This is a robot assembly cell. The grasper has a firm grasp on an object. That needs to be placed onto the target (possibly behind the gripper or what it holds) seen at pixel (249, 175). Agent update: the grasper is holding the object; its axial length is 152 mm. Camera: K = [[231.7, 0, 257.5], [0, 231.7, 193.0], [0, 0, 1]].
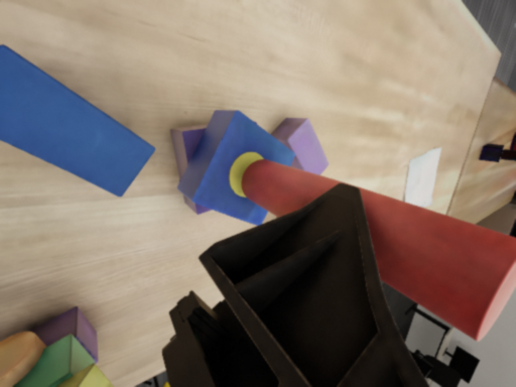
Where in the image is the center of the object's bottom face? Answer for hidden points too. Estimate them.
(260, 180)
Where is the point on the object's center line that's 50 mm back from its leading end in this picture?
(299, 198)
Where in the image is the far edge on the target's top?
(266, 181)
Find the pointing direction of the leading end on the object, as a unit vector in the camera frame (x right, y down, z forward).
[-0.52, -0.29, 0.80]
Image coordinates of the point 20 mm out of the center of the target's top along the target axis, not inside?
(263, 181)
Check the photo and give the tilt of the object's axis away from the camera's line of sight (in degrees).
36 deg
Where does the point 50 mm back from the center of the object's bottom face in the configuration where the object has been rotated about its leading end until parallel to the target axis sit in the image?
(303, 198)
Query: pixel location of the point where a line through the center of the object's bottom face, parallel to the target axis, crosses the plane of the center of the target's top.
(258, 179)
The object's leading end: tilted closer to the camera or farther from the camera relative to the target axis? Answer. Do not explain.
Farther
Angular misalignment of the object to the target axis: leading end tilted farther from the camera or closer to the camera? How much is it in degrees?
Farther, 3 deg
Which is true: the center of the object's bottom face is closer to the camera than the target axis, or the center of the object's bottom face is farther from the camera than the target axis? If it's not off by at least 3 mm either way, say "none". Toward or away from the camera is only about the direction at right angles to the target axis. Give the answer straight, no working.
Farther
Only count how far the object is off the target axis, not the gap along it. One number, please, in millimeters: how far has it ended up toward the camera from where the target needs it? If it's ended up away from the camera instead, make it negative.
-10.7 mm
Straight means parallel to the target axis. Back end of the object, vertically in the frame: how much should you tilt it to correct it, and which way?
2°, up
